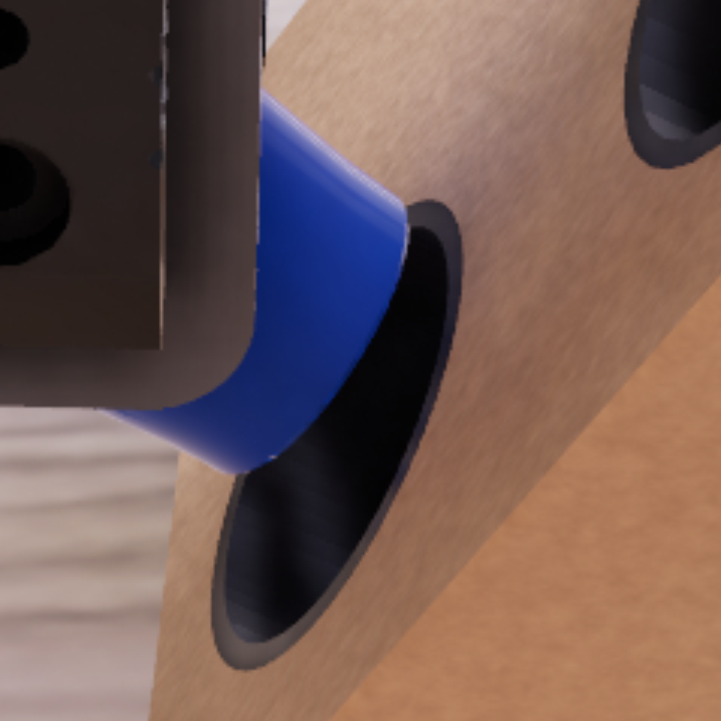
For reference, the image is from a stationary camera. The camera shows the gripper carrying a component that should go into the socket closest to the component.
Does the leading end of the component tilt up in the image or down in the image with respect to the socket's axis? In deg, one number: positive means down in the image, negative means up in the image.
7.9
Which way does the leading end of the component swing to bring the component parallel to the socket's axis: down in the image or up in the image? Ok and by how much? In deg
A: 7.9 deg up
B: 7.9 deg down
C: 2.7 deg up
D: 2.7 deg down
A
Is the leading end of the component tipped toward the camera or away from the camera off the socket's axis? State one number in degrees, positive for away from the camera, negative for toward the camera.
0.8
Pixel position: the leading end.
(314, 337)
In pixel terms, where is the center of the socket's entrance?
(334, 434)
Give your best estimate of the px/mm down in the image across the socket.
21.4
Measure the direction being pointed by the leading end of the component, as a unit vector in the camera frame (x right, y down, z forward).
[0.80, 0.51, 0.31]
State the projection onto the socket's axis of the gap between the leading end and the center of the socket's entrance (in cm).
0.27 cm
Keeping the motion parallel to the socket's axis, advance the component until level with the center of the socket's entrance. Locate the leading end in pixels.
(364, 360)
